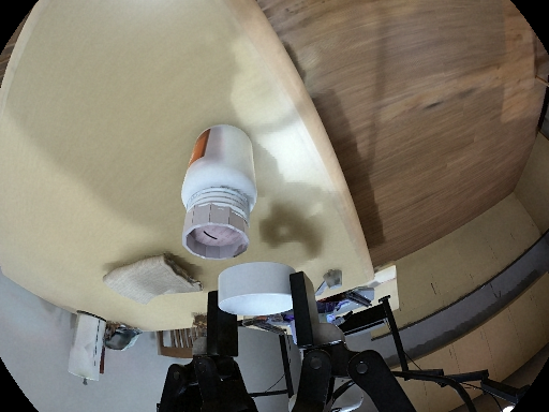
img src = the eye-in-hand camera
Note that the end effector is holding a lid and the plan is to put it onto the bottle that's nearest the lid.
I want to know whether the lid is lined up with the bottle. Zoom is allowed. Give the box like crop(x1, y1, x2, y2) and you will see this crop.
crop(150, 150, 350, 350)
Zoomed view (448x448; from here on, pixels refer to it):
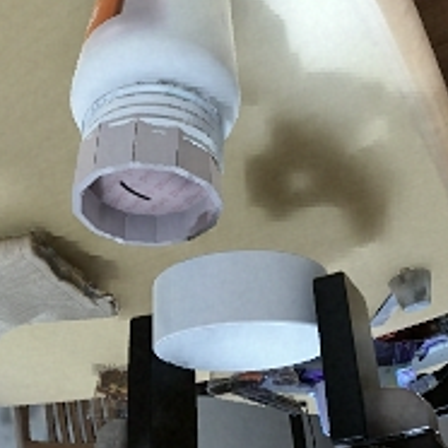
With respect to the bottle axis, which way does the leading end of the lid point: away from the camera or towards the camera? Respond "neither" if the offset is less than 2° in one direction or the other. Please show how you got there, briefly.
If it were straight, the lid would be seen about 67° from end-on
It's seen about 68° from end-on
Its rear end leans 68 - 67 = 1° away from the camera, so its leading end points towards the camera
So: neither
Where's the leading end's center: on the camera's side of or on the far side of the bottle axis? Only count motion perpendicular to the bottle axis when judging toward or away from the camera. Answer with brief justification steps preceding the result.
Leading end at (241, 288), bottle at (146, 210)
Gap along the axis ≈ 16.9 mm
Pushed straight on, it lands at (236, 231)
Its miss has a component of 22.7 px away from the camera
Scale that way ≈ 2.01 px/mm
Offset = 22.7 / 2.01 = 11.3 mm
So: Far side
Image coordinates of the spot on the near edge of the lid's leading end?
(248, 248)
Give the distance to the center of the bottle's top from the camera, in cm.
12.2 cm
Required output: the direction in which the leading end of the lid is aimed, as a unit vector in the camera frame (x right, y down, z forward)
[-0.10, -0.74, 0.66]
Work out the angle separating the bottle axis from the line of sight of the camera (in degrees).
57°
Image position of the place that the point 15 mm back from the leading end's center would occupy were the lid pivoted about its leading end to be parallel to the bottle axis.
(247, 344)
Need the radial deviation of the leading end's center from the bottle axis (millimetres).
25.6 mm
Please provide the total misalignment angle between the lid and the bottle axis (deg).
2°
